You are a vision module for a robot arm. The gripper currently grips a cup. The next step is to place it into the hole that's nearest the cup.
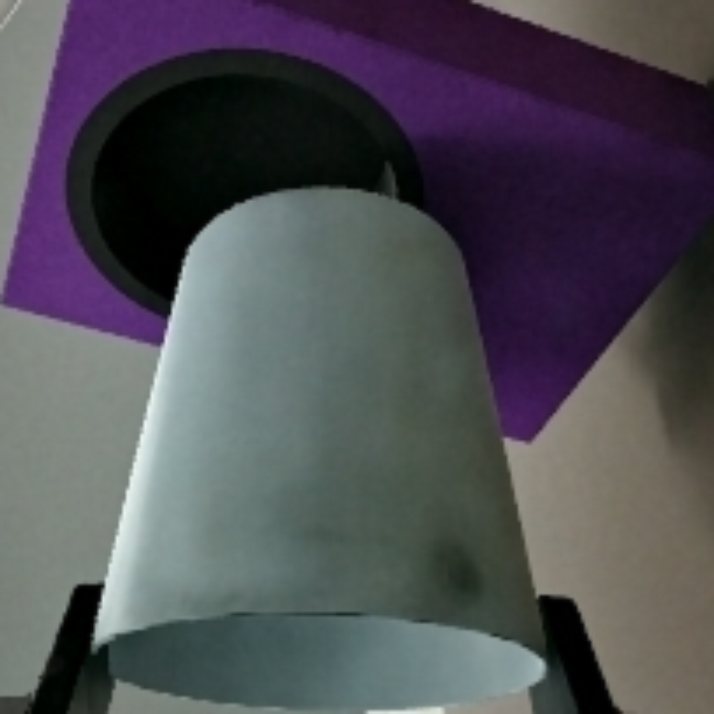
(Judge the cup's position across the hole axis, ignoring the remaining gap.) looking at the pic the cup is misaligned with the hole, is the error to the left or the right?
to the right

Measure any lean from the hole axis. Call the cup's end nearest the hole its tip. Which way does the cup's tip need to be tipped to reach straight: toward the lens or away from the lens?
Away from the lens, by 17°.

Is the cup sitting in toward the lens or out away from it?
out
